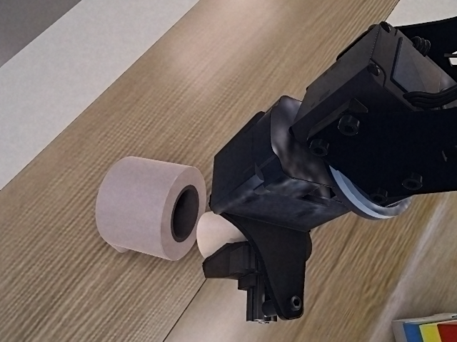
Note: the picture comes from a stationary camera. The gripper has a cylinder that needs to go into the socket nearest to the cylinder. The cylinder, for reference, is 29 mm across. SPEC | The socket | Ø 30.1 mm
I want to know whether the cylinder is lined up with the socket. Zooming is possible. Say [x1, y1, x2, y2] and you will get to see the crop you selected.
[130, 170, 270, 310]
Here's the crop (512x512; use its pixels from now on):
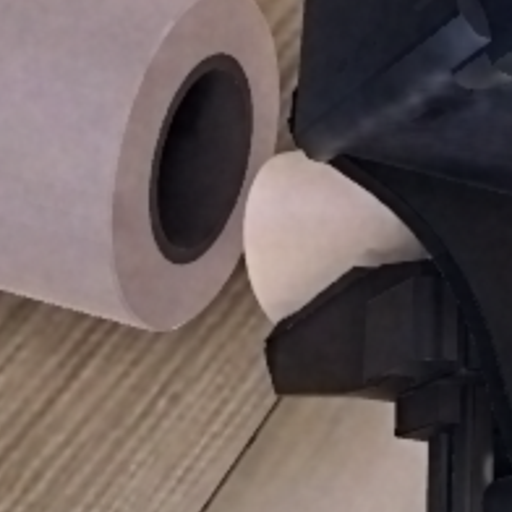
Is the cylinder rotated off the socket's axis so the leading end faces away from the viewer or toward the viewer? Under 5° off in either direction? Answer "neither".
away
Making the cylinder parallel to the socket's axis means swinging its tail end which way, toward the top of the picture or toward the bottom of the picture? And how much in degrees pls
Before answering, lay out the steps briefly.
Leading end at (293, 243)
20 mm back along its center line: (403, 231)
If it were straight, that would be at (410, 271)
The difference has a component of 37.5 px toward the top of the picture
At about 6.6 px/mm, that's 37.5 / 6.6 = 5.7 mm
Its tail end leans asin(5.7 / 20) = 17° that way, so its leading end points toward the bottom of the picture
Answer: 17° down
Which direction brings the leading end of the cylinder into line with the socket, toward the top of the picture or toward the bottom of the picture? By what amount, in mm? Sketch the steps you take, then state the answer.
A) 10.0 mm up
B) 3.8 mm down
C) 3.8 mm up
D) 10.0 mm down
Leading end at (293, 243), socket at (204, 158)
Gap along the axis ≈ 17.8 mm
Pushed straight in, it lands at (195, 220)
Its miss has a component of 61.8 px toward the bottom of the picture
Scale that way ≈ 6.18 px/mm
Offset = 61.8 / 6.18 = 10.0 mm
Answer: A
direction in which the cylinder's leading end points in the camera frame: [-0.86, 0.17, 0.47]
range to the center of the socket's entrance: 23.5 cm
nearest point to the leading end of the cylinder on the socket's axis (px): (302, 180)
